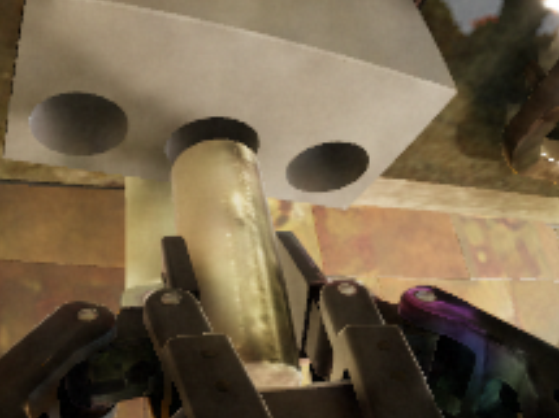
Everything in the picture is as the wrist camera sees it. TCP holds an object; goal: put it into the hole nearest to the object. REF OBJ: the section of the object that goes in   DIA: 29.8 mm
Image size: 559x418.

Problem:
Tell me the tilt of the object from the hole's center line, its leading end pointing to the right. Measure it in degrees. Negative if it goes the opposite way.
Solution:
-3
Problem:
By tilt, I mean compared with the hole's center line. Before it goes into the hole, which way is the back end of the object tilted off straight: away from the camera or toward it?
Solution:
The back end is tilted 10° toward the camera.
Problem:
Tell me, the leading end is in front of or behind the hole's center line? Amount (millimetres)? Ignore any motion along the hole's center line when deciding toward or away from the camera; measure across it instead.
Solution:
4 mm behind
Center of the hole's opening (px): (212, 147)
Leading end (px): (215, 171)
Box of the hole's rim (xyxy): [165, 116, 259, 175]
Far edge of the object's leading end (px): (218, 201)
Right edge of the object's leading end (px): (258, 165)
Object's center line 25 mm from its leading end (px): (224, 228)
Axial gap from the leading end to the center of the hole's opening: 7 mm
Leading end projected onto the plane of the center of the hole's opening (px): (213, 155)
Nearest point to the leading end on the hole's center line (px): (214, 164)
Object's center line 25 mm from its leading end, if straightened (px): (221, 237)
